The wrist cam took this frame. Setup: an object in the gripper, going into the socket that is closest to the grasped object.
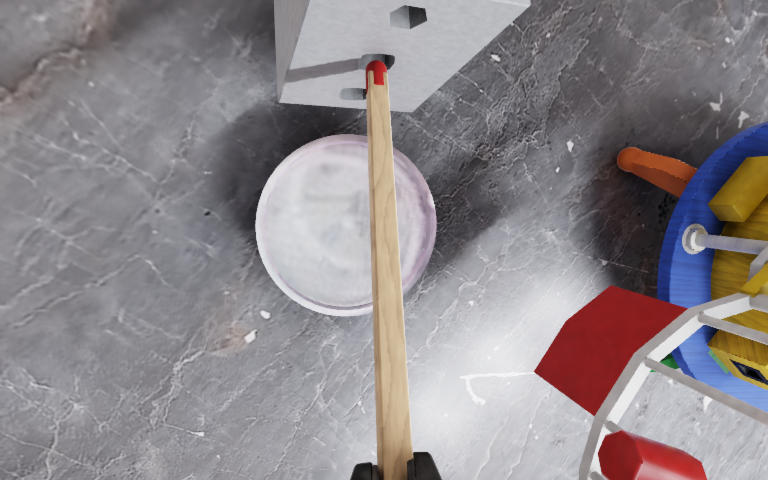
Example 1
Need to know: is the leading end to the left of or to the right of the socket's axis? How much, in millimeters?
left, 0.2 mm
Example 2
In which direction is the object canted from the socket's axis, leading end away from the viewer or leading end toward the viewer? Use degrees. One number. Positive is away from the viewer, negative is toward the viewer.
26
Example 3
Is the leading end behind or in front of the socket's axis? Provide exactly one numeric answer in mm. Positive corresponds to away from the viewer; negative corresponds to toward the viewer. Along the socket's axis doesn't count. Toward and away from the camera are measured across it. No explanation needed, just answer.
-1.9
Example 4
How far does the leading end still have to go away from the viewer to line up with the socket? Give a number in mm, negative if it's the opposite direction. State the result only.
1.9
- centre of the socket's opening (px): (376, 62)
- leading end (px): (375, 64)
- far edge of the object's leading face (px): (376, 71)
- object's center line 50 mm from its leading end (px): (381, 183)
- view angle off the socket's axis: 64°
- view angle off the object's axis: 39°
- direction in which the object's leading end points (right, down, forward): [-0.04, -0.87, 0.50]
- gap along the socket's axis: 1.5 mm
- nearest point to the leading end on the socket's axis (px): (376, 66)
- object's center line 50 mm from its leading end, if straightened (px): (384, 211)
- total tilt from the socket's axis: 26°
